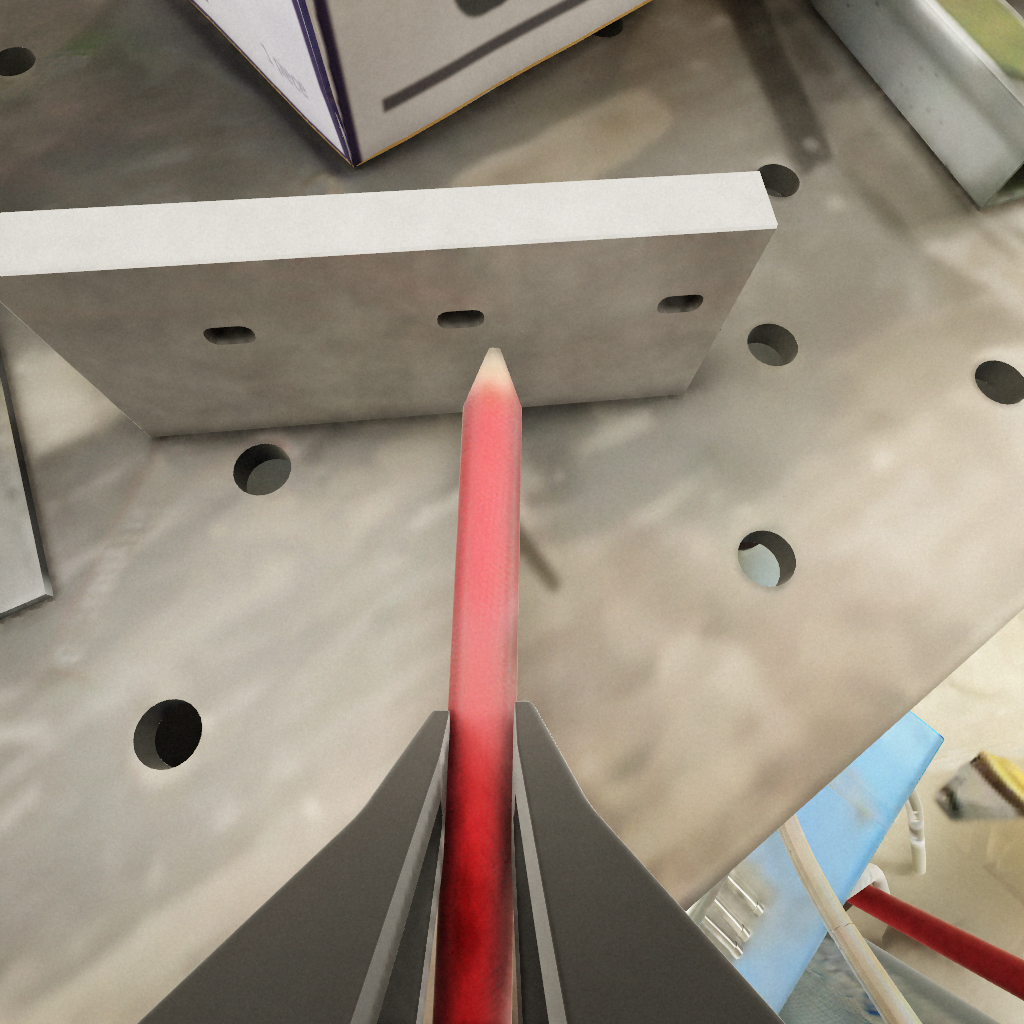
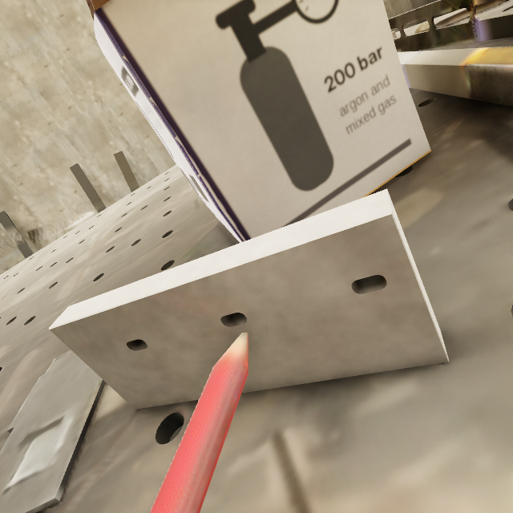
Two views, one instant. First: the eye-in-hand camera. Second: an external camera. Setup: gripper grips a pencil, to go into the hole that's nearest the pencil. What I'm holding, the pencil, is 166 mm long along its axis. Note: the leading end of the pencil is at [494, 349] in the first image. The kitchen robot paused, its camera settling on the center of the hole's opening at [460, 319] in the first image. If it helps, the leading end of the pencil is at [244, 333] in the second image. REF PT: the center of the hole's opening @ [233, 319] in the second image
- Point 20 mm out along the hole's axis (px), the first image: [468, 395]
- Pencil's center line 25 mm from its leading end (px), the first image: [491, 451]
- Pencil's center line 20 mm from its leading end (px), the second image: [224, 384]
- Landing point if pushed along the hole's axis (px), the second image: [249, 316]
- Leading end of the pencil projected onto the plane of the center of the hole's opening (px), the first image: [490, 318]
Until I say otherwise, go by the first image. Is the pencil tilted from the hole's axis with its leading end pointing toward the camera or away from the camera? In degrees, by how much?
2 degrees toward
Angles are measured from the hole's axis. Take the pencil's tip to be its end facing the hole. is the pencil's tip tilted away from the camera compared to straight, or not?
no
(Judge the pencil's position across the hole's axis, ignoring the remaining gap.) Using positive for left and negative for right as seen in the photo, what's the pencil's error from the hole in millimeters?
-7 mm
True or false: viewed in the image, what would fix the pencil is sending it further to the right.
False
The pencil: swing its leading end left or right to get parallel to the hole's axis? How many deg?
8 degrees left
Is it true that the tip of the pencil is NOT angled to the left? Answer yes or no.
yes
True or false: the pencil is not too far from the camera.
False
